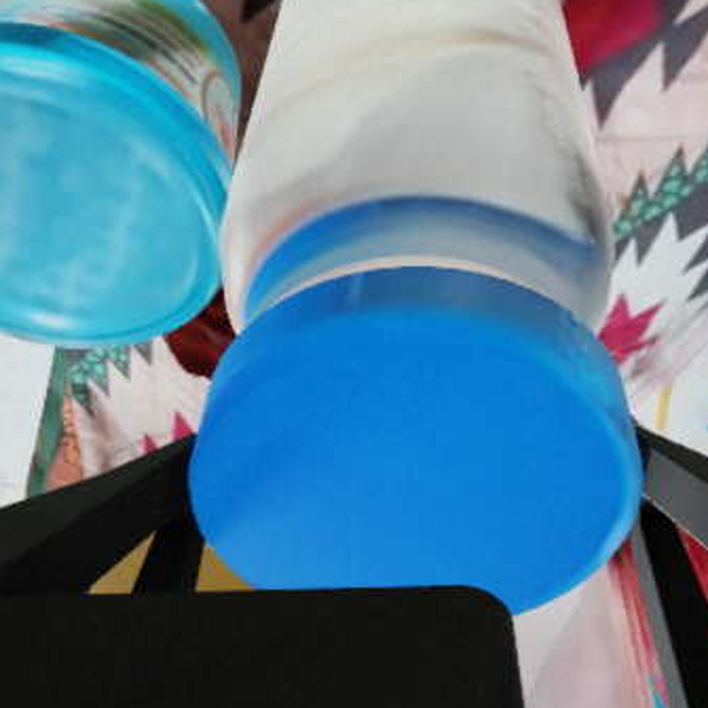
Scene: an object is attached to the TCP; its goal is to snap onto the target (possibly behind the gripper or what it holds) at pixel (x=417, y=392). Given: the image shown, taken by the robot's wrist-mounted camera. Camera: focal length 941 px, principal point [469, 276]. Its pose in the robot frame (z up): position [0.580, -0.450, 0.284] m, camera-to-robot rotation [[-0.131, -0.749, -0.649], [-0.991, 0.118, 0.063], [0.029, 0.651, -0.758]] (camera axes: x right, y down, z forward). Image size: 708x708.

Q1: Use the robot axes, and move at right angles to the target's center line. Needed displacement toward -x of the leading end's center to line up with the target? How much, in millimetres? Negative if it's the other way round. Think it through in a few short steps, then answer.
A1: Move to the right ≈ -0.5 mm, along [-0.18, -0.98, 0.00]
Move away from the viewer ≈ 5.6 mm, along [-0.98, 0.18, 0.00]
x: -0.5 × -0.18 + 5.6 × -0.98 = -5.4 mm
Answer: 5.4
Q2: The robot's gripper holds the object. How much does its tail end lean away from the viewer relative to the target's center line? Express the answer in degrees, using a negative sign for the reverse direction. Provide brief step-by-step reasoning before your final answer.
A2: Leading end at [419, 431]
10 mm back along its center line: [418, 473]
If it were straight, that would be at [418, 474]
The difference has a component of 1.5 px toward the viewer
At about 3.48 px/mm, that's 1.5 / 3.48 = 0.4 mm
Its tail end leans asin(0.4 / 10) = 2° that way, so its leading end points away from the viewer
Answer: -2
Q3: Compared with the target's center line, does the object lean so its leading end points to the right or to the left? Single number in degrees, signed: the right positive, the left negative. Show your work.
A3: Leading end at [419, 431]
10 mm back along its center line: [418, 473]
If it were straight, that would be at [418, 474]
The difference has a component of 0.2 px to the right
At about 5.59 px/mm, that's 0.2 / 5.59 = 0.0 mm
Its tail end leans asin(0.0 / 10) = 0° that way
Answer: 0
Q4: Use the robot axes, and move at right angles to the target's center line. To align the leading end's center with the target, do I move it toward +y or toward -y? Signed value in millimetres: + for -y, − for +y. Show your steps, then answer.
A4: Move to the right ≈ -0.5 mm, along [-0.18, -0.98, 0.00]
Move away from the viewer ≈ 5.6 mm, along [-0.98, 0.18, 0.00]
y: -0.5 × -0.98 + 5.6 × 0.18 = 1.5 mm
Answer: -1.5
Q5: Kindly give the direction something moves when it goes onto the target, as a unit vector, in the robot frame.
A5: [0.00, 0.00, -1.00]
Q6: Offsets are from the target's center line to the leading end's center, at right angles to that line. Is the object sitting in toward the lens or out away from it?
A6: in
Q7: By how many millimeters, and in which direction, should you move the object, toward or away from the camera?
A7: 5.6 mm away from the camera
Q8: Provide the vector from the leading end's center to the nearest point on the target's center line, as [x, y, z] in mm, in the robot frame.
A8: [-5.4, 1.5, 0.0]
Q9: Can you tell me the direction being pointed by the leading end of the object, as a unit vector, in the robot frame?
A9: [-0.04, 0.01, -1.00]
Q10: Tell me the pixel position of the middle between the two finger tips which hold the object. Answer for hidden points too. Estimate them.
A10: [418, 459]
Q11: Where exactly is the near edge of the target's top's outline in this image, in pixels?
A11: [419, 254]
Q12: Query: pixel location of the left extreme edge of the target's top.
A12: [236, 391]
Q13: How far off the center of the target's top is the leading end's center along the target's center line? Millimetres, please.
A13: 14.8 mm
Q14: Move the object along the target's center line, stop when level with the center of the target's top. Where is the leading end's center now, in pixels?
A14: [419, 373]
